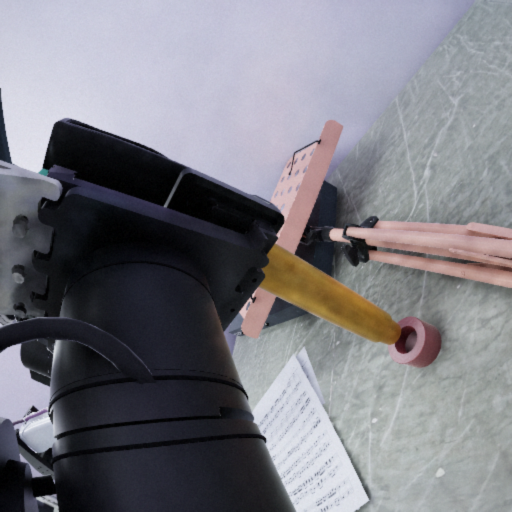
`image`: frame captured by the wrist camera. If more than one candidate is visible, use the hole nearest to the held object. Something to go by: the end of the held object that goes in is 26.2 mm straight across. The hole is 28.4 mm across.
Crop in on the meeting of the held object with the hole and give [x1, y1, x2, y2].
[310, 270, 430, 390]
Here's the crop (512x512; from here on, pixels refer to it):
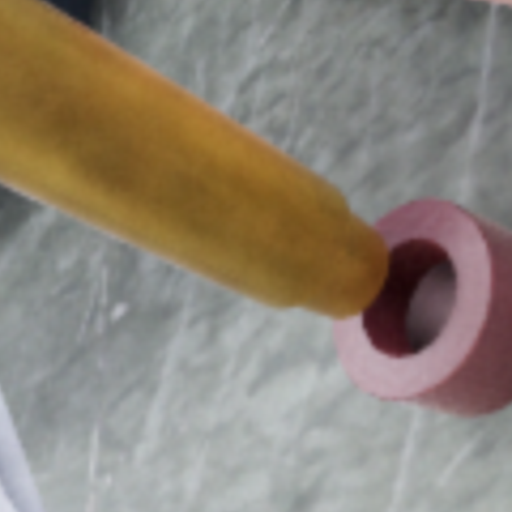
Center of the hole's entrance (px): (408, 297)
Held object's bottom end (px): (350, 273)
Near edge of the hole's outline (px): (452, 313)
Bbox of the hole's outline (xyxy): [361, 238, 457, 357]
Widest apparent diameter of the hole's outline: 124 px
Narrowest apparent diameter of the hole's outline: 90 px
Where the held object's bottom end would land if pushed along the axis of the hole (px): (378, 283)

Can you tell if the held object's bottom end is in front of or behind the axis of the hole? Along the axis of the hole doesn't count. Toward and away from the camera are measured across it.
Behind

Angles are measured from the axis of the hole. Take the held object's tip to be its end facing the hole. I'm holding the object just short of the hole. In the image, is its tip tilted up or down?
Down

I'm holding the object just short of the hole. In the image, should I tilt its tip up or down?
Up
